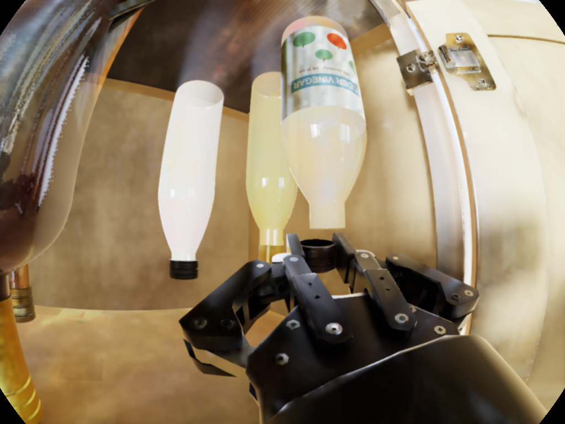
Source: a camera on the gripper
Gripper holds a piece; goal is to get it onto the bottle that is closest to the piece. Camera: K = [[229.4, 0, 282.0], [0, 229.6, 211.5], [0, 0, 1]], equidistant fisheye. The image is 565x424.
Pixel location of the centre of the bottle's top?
[327, 228]

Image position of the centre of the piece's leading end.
[316, 242]

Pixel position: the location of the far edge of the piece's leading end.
[316, 238]

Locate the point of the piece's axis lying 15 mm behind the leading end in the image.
[315, 262]

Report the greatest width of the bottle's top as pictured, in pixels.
35 px

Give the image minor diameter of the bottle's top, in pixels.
2 px

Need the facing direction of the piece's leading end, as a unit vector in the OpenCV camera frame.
[-0.01, -1.00, -0.08]

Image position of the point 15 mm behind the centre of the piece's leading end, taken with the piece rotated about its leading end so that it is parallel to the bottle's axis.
[316, 263]

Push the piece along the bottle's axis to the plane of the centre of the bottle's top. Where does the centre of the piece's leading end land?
[316, 228]

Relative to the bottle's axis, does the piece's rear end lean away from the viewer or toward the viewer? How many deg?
away, 12°

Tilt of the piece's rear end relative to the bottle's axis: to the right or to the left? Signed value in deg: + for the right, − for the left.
-1
